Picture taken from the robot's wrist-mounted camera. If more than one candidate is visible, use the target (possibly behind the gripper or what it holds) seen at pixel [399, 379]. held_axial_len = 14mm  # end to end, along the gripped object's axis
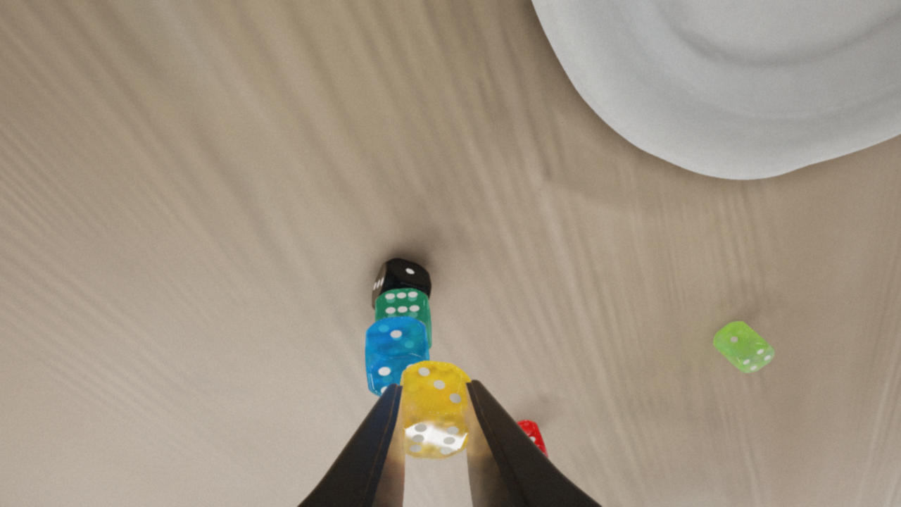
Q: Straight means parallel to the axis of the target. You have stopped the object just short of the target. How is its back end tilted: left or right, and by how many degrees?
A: Left, 5°

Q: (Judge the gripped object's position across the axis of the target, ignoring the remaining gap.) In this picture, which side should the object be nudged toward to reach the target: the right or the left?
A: It should be nudged toward the left.

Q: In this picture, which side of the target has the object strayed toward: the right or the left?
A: It has strayed toward the right.

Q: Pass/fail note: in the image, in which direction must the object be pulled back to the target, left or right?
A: Left
